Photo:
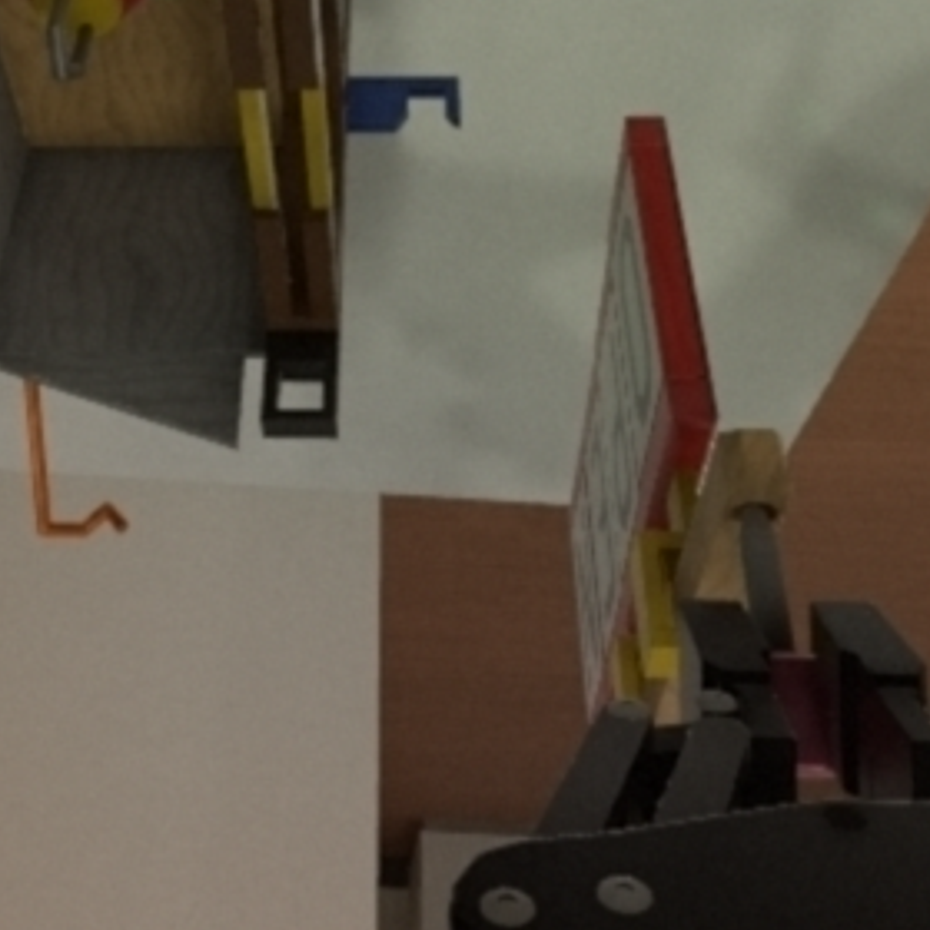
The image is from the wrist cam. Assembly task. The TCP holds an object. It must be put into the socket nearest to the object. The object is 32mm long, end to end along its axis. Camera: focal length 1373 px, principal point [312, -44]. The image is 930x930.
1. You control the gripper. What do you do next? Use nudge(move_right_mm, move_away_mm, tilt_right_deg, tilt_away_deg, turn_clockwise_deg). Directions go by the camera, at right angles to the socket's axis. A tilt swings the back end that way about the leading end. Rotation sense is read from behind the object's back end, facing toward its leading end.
nudge(-0.1, 3.6, 3, -12, 0)
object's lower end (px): [753, 506]
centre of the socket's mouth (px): [753, 512]
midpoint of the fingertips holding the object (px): [774, 660]
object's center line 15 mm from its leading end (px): [770, 626]
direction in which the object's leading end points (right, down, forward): [0.02, -0.83, 0.56]
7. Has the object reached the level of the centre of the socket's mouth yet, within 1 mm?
yes
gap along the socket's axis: 0.8 mm
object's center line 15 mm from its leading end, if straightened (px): [774, 619]
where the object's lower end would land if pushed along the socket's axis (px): [752, 501]
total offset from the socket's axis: 3.6 mm
